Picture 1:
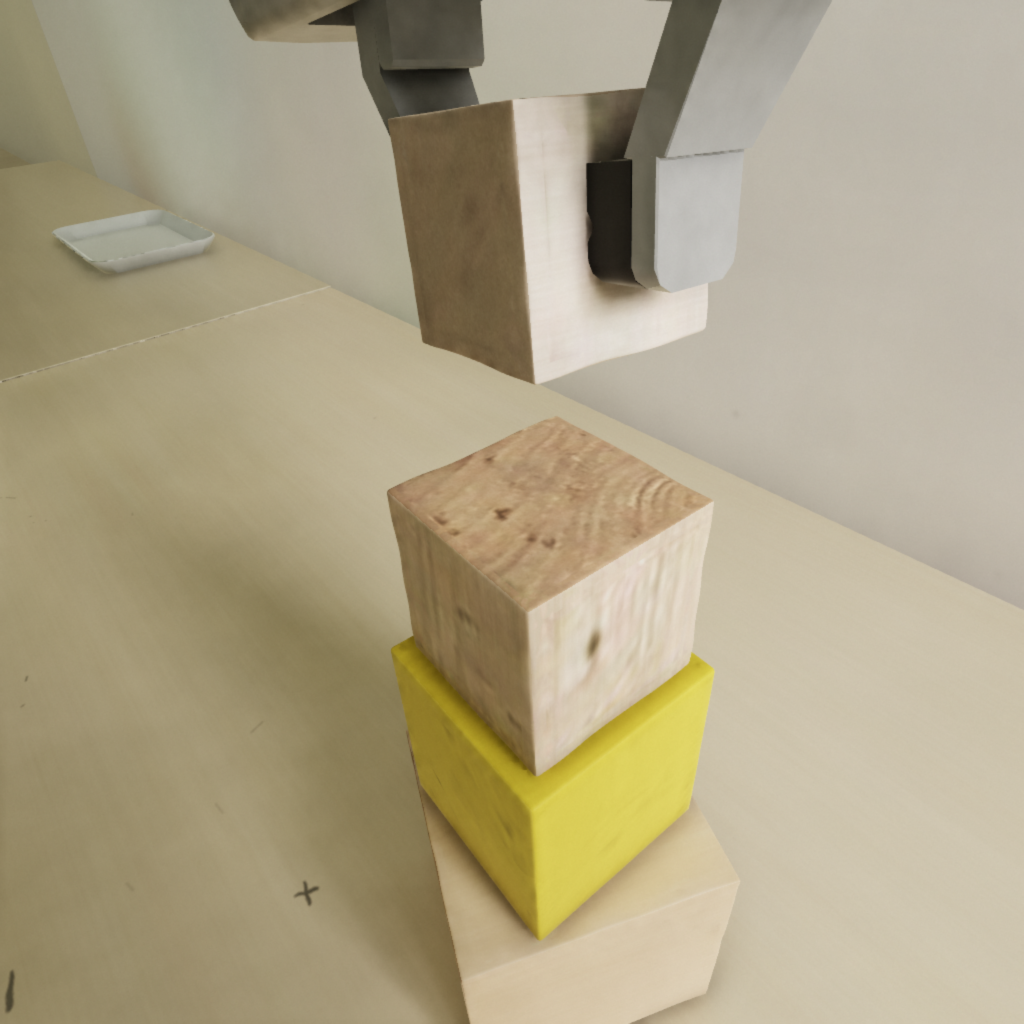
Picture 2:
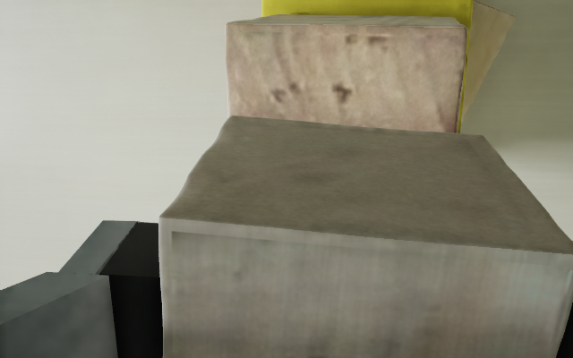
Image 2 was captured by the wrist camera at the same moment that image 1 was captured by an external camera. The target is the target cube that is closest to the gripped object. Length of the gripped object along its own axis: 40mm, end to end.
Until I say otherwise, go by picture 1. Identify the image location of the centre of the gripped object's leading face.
[559, 337]
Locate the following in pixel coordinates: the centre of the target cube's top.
[545, 494]
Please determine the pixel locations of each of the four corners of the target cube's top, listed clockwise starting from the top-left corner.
[383, 489], [557, 412], [717, 499], [527, 613]
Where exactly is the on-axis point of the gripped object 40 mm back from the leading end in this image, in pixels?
[544, 101]
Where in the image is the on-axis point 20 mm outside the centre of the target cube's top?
[543, 410]
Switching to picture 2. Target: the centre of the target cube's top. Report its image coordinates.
[337, 143]
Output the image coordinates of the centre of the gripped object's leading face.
[343, 238]
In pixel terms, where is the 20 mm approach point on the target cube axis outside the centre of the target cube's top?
[323, 169]
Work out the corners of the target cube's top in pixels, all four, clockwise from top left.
[223, 21], [470, 25], [447, 261], [229, 240]
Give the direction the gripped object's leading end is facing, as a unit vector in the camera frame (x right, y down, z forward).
[0.08, -0.35, 0.93]
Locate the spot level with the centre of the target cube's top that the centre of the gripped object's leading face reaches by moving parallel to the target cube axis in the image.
[359, 183]
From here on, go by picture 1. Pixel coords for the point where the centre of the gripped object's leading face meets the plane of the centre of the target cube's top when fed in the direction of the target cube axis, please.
[560, 469]
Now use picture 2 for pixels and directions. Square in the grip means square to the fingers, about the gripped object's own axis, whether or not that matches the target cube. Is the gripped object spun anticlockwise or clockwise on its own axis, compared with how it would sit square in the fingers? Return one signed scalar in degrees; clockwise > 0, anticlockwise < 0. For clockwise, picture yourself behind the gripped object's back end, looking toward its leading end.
2.6
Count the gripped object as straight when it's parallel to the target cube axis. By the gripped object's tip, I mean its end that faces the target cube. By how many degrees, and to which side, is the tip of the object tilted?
8.0° to the left
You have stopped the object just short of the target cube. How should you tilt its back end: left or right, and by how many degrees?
Left, 8.0°
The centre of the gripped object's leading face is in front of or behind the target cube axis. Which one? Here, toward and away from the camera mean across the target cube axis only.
Behind
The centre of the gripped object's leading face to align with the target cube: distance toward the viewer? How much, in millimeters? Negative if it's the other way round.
6.5
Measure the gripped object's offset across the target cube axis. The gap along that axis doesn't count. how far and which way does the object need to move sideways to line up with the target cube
7.7 mm left
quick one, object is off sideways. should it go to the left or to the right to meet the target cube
to the left
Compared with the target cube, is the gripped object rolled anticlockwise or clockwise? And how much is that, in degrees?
Clockwise, 3.6°
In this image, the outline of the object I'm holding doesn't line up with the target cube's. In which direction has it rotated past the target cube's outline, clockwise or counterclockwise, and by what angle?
Clockwise, 3.6°.
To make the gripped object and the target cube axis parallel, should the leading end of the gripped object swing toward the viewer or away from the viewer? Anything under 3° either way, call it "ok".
ok
